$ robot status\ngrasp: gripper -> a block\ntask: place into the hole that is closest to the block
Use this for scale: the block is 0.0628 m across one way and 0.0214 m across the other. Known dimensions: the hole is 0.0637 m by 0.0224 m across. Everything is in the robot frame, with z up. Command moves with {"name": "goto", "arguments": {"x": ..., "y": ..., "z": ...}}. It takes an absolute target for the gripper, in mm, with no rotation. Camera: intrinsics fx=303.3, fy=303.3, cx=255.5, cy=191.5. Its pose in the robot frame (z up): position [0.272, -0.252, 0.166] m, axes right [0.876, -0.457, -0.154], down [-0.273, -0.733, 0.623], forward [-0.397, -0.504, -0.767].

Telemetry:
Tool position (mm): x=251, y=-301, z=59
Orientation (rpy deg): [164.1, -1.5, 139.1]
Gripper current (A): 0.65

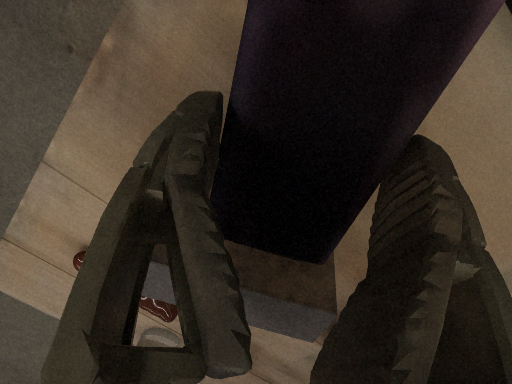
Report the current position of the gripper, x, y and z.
x=251, y=-301, z=59

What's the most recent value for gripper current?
0.65 A

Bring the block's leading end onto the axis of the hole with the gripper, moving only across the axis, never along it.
{"name": "goto", "arguments": {"x": 250, "y": -300, "z": 44}}
